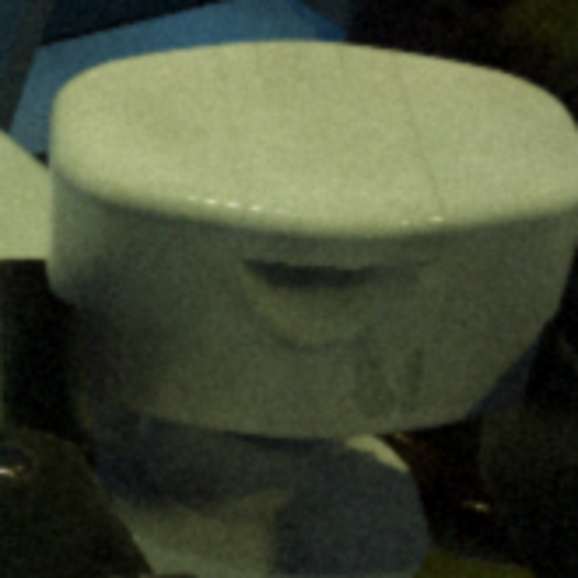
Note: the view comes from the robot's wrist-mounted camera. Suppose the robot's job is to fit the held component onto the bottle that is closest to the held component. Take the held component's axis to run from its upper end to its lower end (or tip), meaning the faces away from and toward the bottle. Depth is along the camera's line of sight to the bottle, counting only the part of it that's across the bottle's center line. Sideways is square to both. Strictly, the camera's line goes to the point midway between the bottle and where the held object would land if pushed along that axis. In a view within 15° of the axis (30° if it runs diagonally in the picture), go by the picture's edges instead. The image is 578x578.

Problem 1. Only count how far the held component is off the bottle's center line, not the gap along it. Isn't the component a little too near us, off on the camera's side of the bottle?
Yes

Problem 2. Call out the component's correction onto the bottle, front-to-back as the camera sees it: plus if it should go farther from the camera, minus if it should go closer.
+3.1 mm

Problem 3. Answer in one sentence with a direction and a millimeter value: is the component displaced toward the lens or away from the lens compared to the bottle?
It is displaced 3.1 mm toward the lens.

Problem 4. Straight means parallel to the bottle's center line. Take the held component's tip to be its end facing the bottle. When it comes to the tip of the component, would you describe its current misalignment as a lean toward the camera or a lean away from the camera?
Away

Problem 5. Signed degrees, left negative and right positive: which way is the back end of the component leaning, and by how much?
-13°
